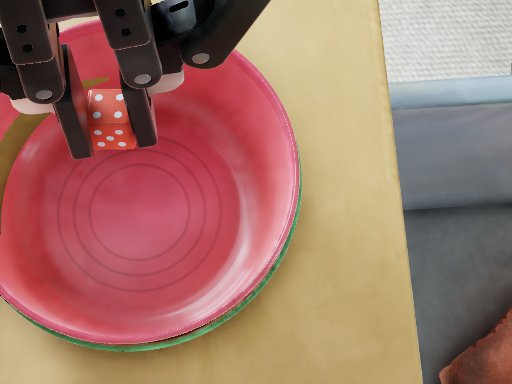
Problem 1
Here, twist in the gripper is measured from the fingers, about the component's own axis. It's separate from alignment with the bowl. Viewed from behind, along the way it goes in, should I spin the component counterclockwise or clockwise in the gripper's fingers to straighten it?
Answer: counterclockwise
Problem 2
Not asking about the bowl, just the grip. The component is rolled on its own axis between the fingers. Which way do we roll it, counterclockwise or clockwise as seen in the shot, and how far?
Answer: Counterclockwise, 10°
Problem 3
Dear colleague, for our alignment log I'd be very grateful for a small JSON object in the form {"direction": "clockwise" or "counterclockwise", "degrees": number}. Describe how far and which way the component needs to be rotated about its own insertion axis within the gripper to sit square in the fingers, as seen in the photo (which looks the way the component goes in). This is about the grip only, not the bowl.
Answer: {"direction": "counterclockwise", "degrees": 10}
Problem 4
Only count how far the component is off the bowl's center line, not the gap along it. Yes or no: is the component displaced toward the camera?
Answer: No
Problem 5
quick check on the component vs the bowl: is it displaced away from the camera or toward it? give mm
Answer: away from the camera, 8.3 mm
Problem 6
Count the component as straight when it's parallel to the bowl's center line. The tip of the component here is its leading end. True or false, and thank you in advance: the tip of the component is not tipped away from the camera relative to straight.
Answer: True
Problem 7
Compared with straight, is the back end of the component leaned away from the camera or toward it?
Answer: Away from the camera
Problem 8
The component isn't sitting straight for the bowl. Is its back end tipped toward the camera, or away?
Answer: Away
